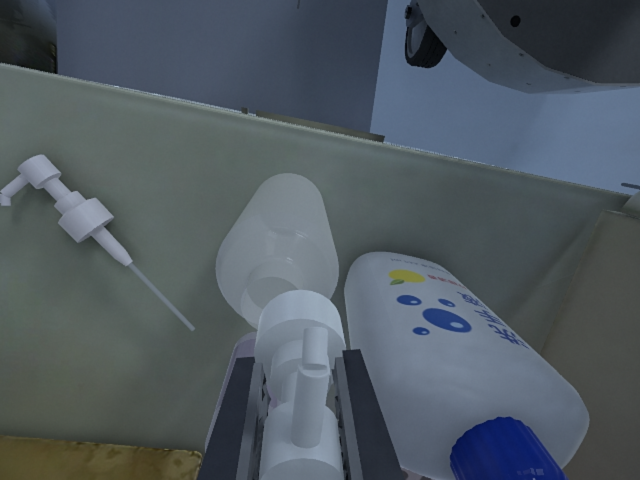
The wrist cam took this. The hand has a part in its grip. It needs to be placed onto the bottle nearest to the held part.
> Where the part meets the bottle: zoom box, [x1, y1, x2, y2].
[170, 160, 490, 480]
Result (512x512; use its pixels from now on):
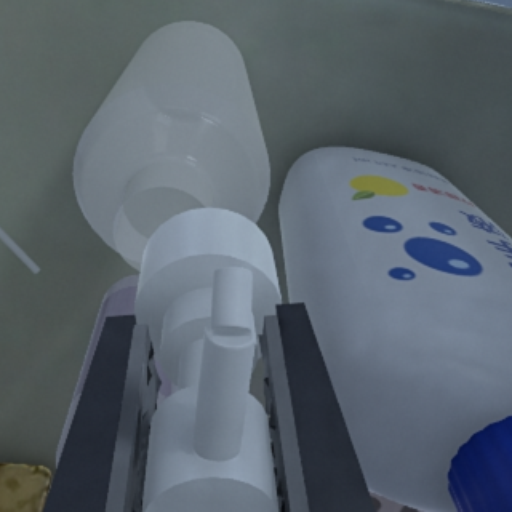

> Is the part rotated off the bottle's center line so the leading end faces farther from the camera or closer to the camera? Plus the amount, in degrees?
1.3° closer

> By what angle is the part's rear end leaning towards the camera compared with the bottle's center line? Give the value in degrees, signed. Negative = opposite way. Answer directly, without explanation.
-1.3

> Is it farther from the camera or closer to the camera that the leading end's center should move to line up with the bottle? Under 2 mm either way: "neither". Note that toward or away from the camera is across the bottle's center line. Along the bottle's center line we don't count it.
closer

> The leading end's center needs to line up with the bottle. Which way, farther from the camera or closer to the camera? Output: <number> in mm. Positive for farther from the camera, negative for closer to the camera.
-5.3

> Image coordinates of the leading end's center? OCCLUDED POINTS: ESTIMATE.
(208, 264)

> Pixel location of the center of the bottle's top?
(168, 202)

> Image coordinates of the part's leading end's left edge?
(142, 260)

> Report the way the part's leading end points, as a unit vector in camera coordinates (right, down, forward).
[-0.06, -0.33, 0.94]

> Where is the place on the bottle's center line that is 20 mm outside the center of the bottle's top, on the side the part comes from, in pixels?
(160, 250)

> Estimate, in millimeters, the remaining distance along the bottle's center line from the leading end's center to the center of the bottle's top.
14.7 mm

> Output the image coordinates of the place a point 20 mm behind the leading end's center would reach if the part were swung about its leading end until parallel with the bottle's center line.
(207, 330)

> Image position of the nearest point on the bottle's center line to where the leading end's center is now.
(163, 235)

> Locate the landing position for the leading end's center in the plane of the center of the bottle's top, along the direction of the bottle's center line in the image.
(208, 228)
